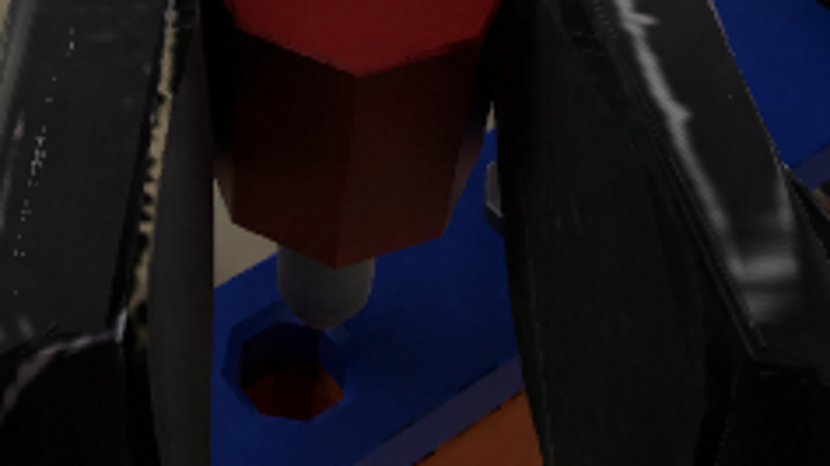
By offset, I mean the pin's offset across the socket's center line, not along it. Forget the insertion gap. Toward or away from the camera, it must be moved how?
Toward the camera

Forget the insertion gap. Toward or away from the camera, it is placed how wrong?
Too far away from the camera

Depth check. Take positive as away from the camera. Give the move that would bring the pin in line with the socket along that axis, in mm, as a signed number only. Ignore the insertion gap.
-2.0

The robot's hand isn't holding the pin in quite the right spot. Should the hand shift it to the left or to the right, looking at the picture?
It should shift it to the left.

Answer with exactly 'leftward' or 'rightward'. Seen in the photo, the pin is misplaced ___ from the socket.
rightward

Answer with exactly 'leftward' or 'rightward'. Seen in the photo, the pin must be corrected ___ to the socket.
leftward

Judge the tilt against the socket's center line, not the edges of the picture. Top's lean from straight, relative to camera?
7° toward the camera.

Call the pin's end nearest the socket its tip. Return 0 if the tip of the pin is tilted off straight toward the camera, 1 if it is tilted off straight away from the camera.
1
